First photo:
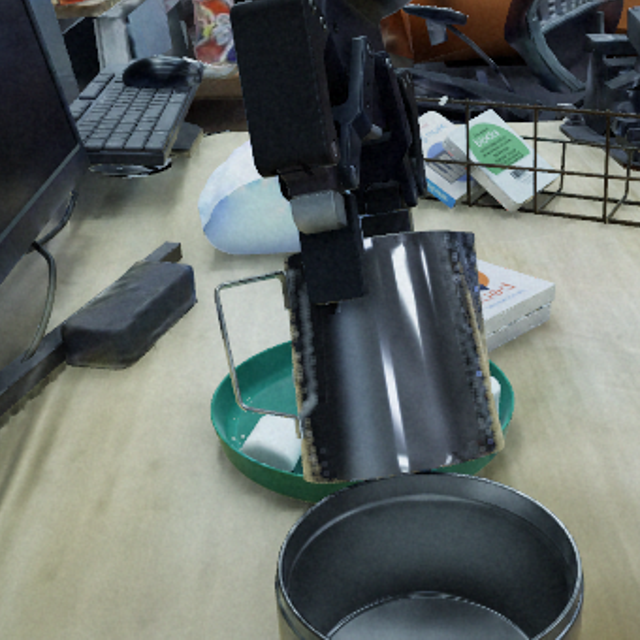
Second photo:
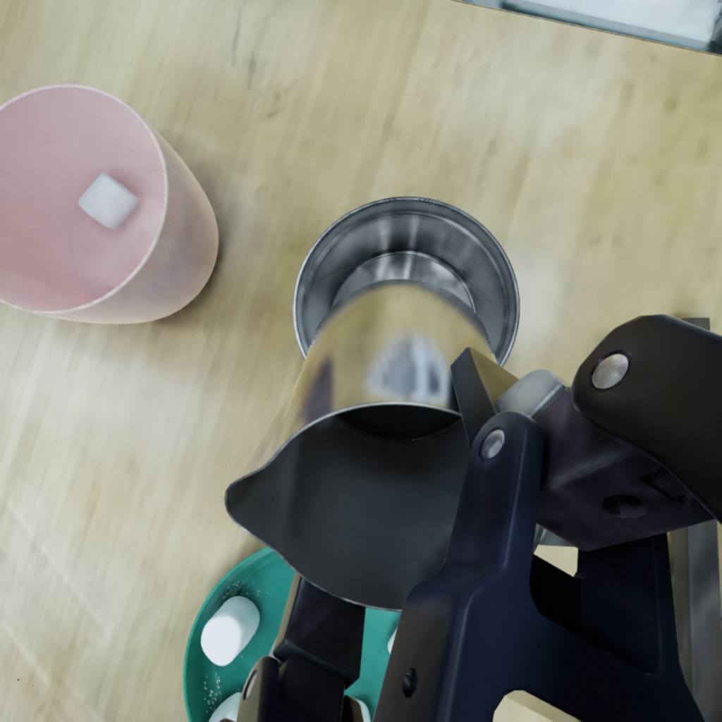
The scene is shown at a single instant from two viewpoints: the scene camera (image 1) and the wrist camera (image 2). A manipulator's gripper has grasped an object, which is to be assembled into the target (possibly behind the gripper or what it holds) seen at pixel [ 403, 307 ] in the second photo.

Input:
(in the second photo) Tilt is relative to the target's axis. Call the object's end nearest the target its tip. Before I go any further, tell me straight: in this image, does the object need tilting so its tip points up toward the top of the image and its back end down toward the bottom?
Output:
No
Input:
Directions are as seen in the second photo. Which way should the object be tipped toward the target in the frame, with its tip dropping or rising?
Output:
dropping
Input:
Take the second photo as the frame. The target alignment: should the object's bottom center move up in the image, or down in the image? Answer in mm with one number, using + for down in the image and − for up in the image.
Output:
-31.0
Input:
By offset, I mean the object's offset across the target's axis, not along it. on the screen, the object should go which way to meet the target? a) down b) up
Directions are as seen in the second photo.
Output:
b
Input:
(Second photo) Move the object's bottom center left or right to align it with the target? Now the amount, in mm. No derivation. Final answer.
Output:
Right, 2.8 mm
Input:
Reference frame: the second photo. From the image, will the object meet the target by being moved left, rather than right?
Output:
No
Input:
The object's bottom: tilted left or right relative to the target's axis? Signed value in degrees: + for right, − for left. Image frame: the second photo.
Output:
1
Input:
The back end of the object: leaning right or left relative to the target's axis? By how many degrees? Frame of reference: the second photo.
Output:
Left, 1 degree
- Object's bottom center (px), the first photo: (404, 461)
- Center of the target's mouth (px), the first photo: (428, 556)
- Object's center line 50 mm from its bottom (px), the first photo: (383, 335)
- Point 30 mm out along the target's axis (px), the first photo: (428, 489)
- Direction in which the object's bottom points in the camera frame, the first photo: [0.16, 0.99, -0.04]
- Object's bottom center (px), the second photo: (398, 368)
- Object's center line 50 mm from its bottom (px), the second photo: (398, 436)
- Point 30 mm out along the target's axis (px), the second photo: (405, 294)
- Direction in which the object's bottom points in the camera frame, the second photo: [0.09, -0.43, 0.90]
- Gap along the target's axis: 22.1 mm
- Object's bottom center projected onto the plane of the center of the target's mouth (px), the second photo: (398, 369)
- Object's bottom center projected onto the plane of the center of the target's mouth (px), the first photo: (405, 508)
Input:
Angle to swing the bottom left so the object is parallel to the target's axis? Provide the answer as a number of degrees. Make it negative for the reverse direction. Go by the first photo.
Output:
9
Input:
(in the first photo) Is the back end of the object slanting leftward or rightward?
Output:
It slants leftward.
